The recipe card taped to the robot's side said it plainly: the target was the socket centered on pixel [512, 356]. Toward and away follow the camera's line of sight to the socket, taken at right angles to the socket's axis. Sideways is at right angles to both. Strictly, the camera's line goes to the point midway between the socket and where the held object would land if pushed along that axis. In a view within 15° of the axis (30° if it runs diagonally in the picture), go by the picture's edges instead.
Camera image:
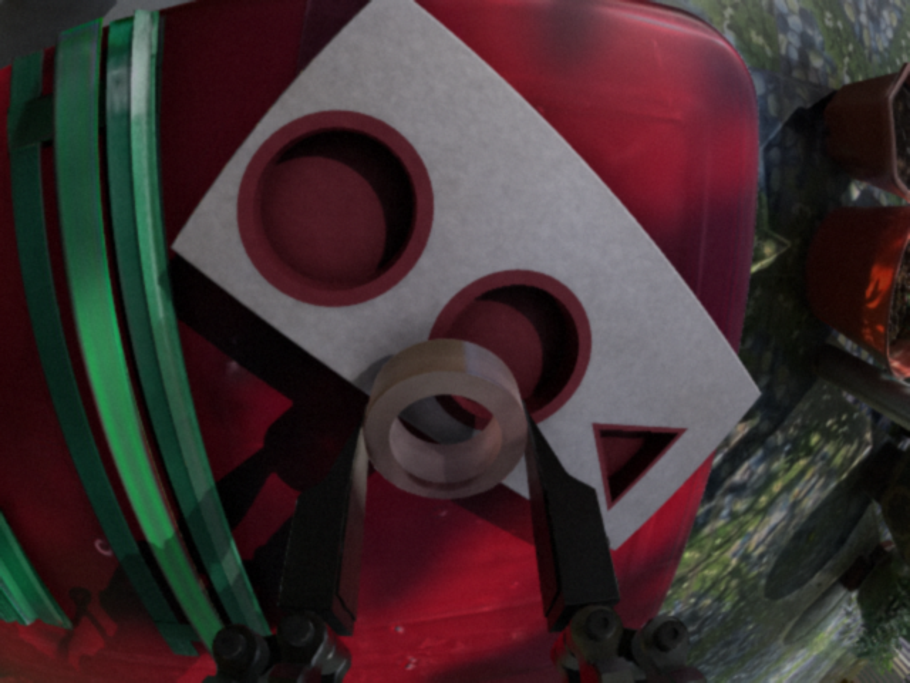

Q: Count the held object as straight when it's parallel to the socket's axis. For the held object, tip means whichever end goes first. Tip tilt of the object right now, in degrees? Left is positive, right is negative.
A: -11°
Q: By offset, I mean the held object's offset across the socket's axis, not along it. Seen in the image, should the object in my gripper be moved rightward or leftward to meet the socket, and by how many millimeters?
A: Rightward, 24 mm
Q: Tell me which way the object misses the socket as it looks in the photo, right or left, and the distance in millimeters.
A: Left, 24 millimeters
